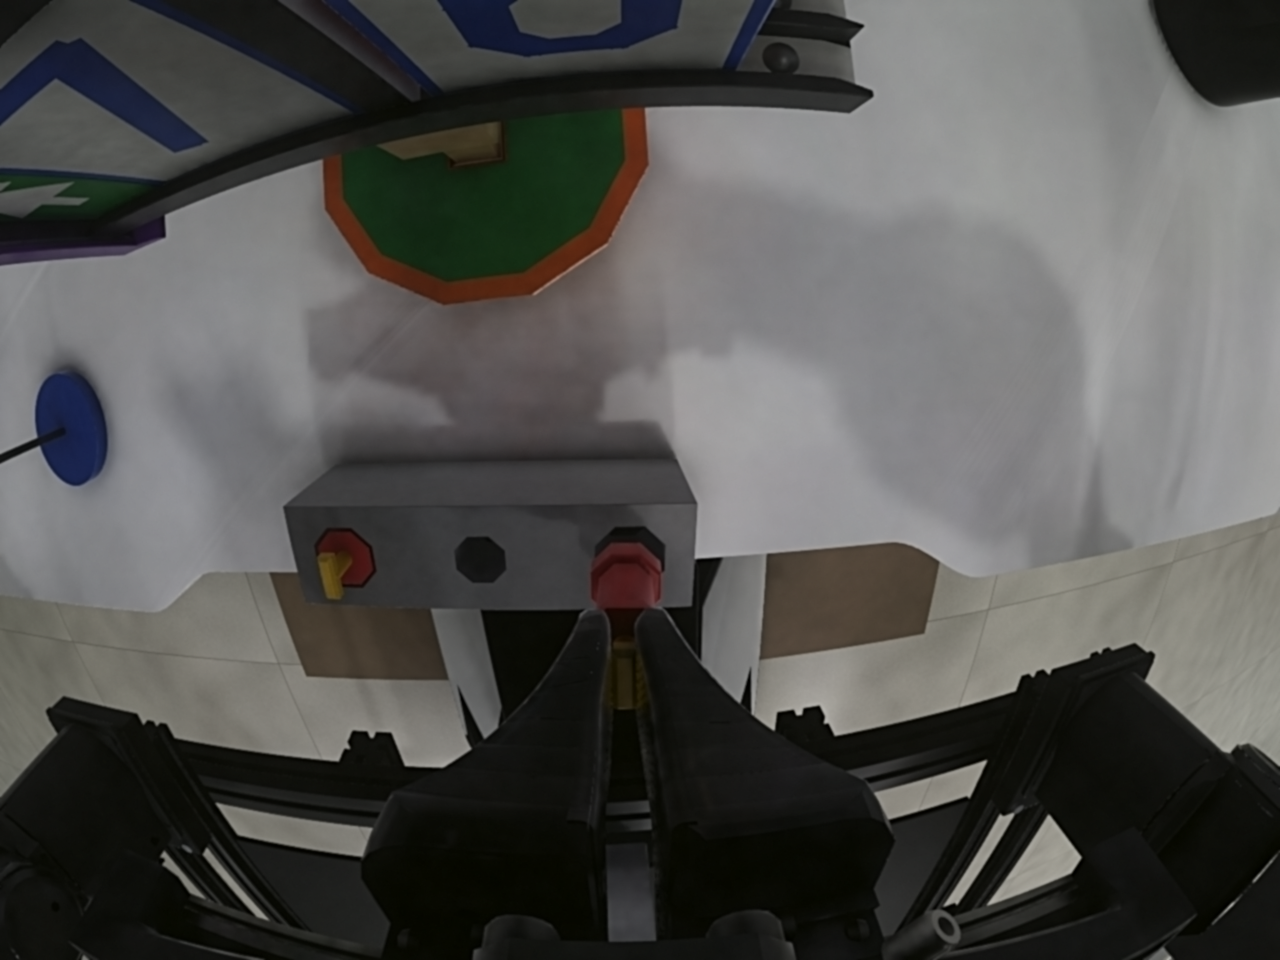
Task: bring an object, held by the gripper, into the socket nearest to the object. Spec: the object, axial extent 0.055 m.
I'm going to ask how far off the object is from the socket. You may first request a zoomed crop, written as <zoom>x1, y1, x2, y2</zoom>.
<zoom>530, 450, 820, 740</zoom>
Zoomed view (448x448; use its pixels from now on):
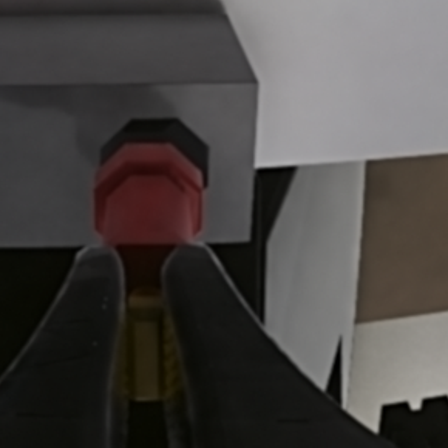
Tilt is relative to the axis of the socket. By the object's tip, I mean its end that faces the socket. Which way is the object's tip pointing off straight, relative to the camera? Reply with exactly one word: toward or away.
away
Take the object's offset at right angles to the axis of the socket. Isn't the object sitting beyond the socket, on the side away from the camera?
No
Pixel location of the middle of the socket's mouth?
(154, 168)
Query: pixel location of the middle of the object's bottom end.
(148, 190)
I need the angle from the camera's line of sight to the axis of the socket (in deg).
27.4 deg
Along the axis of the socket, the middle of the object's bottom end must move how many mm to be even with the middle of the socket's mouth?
12.6 mm
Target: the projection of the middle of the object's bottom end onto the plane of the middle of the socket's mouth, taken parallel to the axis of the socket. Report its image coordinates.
(144, 159)
